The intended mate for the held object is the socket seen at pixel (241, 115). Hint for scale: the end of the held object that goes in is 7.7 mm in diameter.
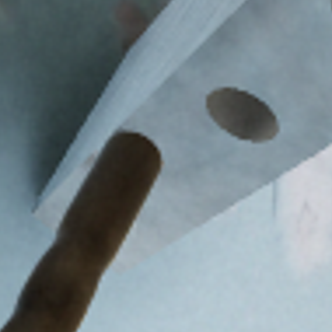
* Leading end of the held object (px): [135, 151]
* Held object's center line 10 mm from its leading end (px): [105, 207]
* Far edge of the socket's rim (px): [229, 134]
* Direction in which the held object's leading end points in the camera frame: [0.39, -0.77, 0.51]
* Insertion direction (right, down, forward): [0.46, -0.83, 0.30]
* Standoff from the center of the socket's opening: 8.9 mm
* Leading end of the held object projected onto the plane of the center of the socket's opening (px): [167, 96]
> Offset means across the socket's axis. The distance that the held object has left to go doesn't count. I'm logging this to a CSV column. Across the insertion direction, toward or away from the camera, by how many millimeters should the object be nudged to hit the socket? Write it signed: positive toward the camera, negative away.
4.5
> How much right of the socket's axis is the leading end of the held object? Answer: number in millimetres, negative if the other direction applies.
-9.1
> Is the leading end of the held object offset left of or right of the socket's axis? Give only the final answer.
Left
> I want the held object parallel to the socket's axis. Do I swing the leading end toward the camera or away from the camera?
Toward
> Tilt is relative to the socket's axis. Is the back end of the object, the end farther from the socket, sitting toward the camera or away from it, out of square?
Toward the camera
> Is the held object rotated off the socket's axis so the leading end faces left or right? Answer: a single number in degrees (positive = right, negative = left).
-2
